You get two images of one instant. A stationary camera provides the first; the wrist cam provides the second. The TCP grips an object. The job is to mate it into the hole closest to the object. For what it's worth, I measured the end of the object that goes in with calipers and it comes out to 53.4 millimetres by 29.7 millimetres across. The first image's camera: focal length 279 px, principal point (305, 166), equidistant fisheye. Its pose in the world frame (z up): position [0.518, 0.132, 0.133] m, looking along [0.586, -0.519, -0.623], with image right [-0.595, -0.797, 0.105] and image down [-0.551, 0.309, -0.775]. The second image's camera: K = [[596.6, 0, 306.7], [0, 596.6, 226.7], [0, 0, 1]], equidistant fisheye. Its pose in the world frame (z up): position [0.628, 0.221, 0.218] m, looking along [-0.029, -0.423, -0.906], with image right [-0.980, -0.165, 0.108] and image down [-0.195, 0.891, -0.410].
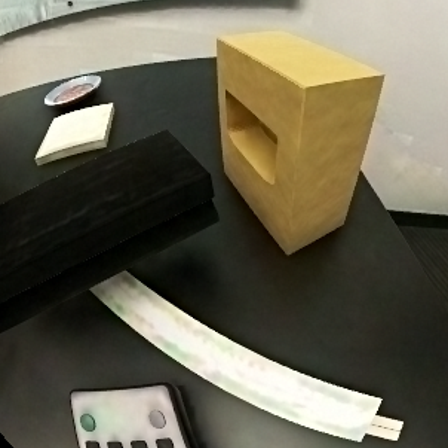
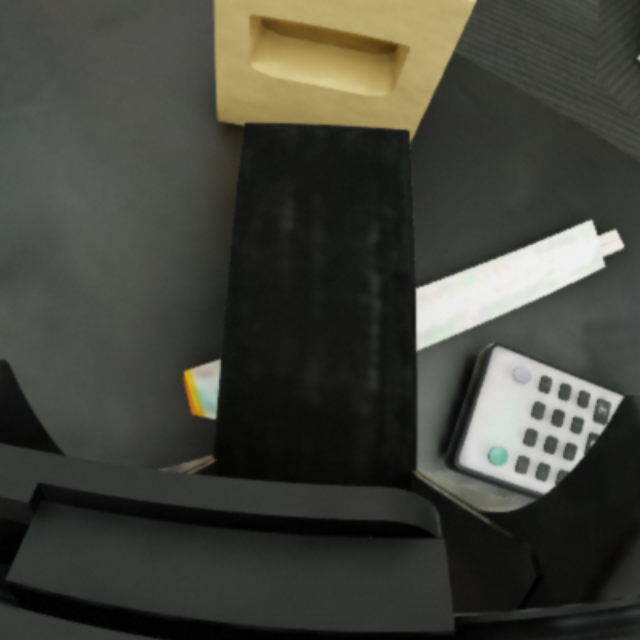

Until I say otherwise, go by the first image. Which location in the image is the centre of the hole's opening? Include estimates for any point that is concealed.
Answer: (247, 136)
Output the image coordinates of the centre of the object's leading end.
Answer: (191, 173)
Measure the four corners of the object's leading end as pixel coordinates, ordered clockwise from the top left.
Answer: (167, 127), (212, 171), (224, 227), (178, 174)
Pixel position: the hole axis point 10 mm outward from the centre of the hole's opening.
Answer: (230, 141)
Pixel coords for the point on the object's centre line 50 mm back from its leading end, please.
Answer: (96, 216)
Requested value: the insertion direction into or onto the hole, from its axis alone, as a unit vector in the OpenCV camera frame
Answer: [0.80, -0.31, 0.52]
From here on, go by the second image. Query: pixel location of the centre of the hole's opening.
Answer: (324, 58)
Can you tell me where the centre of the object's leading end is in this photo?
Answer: (326, 148)
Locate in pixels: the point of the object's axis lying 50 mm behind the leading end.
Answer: (320, 287)
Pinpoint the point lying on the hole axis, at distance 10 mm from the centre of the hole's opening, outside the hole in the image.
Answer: (320, 79)
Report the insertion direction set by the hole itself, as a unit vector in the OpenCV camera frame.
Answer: [0.16, -0.89, 0.42]
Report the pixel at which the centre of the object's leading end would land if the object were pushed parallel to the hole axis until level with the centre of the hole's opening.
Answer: (339, 73)
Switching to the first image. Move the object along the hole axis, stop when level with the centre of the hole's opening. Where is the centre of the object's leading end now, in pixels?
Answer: (253, 152)
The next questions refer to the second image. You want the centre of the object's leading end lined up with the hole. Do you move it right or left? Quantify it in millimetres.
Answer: Left, 6.4 mm
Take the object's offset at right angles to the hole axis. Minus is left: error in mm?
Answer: 6.4 mm
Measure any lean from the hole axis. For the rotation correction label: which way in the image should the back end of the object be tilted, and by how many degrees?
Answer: Left, 6.6°
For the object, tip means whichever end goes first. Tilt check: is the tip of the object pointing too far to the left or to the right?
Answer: left
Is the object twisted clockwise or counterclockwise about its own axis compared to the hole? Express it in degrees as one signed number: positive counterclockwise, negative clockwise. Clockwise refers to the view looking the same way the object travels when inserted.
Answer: +6.8
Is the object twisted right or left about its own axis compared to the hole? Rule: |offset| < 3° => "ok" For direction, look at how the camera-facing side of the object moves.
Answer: Left
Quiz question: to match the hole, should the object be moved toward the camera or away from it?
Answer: Toward it
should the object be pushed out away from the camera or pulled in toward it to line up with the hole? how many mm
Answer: pulled in toward the camera, 6.6 mm
